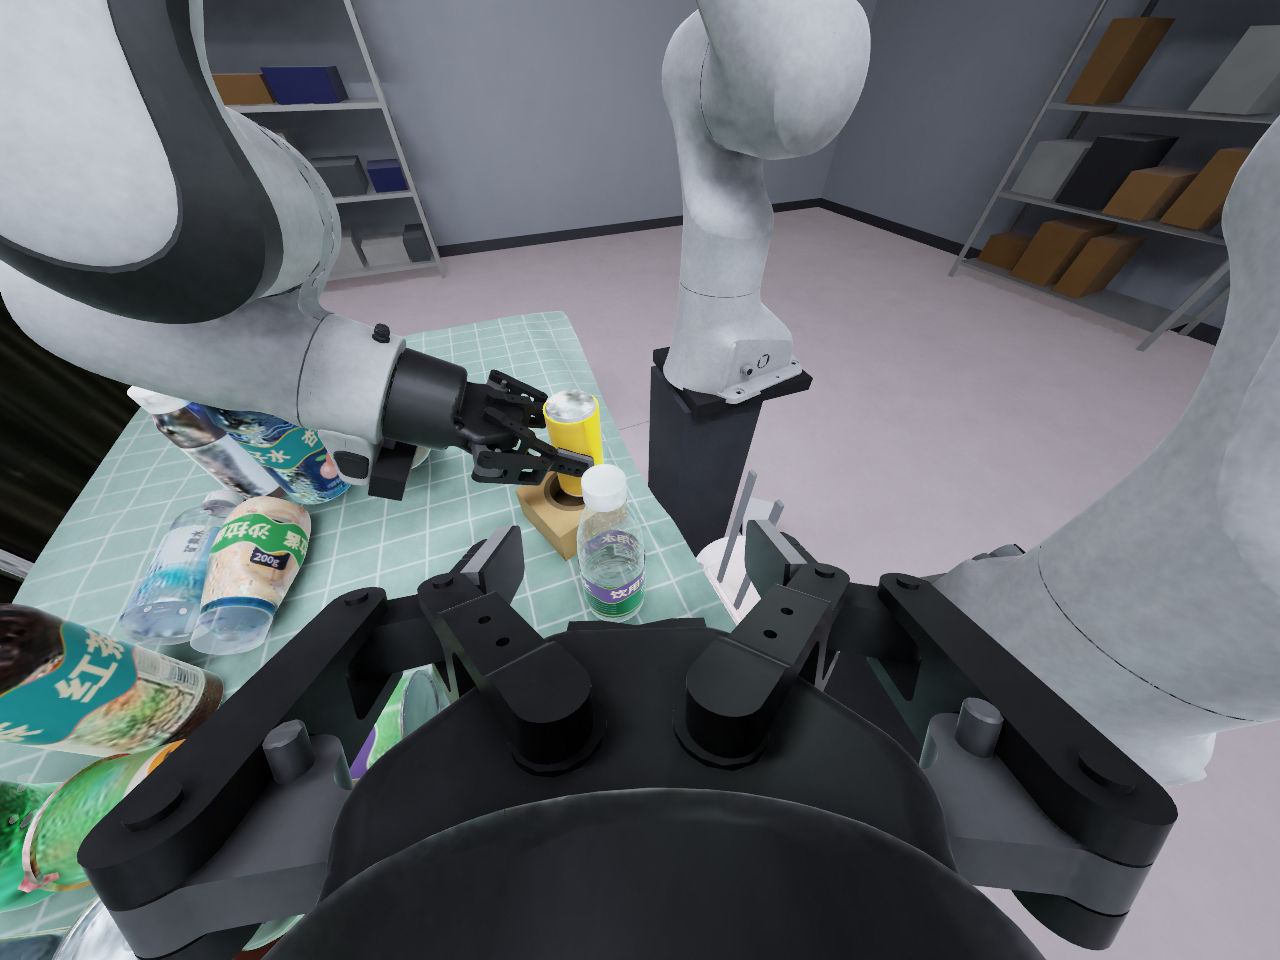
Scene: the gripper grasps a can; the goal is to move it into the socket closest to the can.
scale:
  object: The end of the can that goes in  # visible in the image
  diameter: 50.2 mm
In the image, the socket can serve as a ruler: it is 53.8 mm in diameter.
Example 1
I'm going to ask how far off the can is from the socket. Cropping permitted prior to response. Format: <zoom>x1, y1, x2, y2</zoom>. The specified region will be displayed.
<zoom>500, 360, 670, 530</zoom>
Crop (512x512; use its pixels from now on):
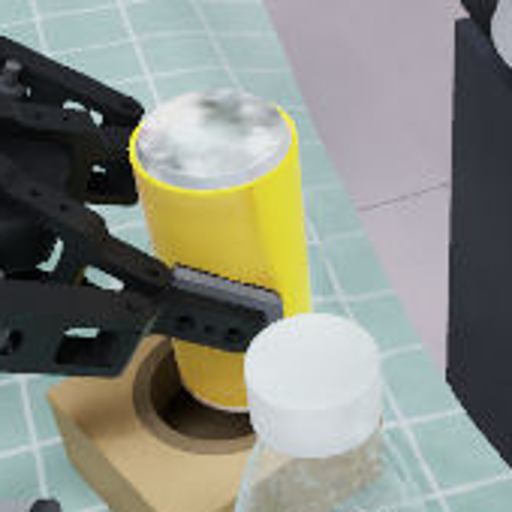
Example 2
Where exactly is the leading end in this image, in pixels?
(248, 360)
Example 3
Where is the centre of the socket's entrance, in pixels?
(225, 382)
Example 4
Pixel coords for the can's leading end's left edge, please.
(178, 372)
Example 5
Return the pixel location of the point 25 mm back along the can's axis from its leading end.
(240, 311)
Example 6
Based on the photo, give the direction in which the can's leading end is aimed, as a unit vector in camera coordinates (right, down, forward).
[0.00, 0.68, 0.73]
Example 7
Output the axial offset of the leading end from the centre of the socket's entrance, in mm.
3
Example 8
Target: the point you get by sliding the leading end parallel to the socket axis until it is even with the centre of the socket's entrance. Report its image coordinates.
(248, 365)
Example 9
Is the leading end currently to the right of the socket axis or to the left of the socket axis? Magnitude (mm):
9 mm right
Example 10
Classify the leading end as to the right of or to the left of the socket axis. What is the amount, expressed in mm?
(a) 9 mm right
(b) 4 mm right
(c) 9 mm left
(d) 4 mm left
a
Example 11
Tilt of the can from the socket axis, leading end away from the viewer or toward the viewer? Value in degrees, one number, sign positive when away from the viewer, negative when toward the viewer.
-0.4
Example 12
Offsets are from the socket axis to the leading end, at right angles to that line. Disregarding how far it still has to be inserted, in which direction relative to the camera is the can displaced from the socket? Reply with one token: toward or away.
away
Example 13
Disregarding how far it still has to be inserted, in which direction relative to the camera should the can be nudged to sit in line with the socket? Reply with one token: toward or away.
toward
